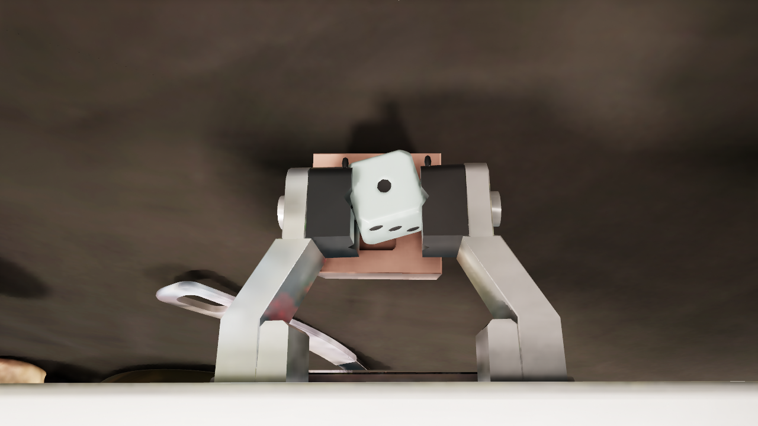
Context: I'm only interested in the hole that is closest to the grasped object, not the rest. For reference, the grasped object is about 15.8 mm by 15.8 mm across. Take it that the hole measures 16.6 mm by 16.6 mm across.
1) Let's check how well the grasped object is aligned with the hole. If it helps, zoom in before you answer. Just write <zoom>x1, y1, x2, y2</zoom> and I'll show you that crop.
<zoom>310, 130, 480, 300</zoom>
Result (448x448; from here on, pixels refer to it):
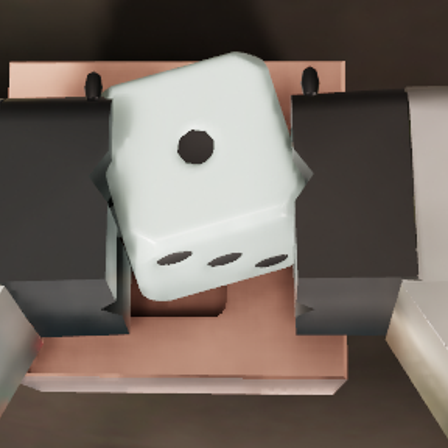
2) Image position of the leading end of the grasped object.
(206, 210)
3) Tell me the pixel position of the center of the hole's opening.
(143, 233)
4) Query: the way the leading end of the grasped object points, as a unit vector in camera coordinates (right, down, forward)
[0.07, 0.33, 0.94]
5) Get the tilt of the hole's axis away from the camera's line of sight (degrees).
11.0
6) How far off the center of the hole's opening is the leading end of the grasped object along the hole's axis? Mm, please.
Hard to tell from nearly end-on: probably 1 to 16 mm. A side view would help.
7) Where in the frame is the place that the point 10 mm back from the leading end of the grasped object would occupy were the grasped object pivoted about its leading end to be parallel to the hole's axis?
(201, 188)
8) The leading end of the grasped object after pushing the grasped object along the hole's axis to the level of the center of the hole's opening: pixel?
(209, 224)
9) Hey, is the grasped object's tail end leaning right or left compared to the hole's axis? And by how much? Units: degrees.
0.9° left
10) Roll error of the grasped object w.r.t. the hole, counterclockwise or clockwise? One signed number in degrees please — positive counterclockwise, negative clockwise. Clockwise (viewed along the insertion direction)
+16.6
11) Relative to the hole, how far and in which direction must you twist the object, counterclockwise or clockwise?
Twist it 16.6° clockwise.
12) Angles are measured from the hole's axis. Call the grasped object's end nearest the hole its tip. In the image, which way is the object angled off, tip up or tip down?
Tip down
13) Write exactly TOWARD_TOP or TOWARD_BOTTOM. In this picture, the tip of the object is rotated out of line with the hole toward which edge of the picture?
TOWARD_BOTTOM
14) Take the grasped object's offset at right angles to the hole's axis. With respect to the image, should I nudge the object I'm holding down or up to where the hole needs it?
down
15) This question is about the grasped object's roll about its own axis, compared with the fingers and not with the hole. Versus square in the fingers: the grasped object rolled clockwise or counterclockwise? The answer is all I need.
counterclockwise
